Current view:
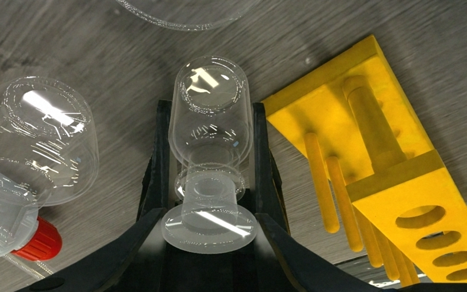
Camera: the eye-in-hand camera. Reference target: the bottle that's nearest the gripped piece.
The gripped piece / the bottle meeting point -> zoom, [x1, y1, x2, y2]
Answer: [140, 110, 290, 260]
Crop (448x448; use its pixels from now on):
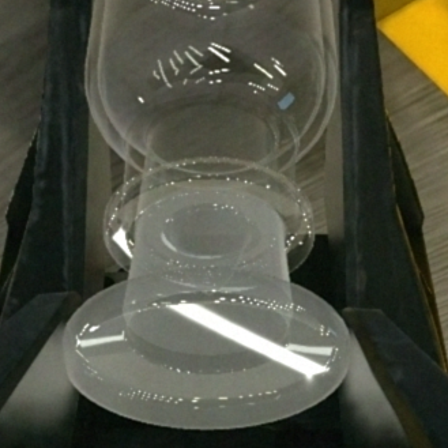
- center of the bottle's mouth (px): (209,240)
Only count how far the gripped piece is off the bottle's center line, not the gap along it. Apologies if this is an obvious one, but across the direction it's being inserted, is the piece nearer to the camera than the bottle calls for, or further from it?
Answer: nearer
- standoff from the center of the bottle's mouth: 3.8 mm
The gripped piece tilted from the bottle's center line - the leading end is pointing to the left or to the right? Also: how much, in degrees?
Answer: 1° right
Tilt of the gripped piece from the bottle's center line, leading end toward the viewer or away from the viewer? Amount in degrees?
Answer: 0°
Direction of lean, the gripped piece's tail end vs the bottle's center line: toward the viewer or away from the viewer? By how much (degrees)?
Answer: 0°
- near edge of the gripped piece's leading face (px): (211,185)
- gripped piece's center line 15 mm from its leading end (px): (208,320)
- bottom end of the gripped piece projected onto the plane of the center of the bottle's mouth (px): (210,209)
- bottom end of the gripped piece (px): (210,230)
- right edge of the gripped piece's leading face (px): (283,231)
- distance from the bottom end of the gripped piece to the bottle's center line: 8.4 mm
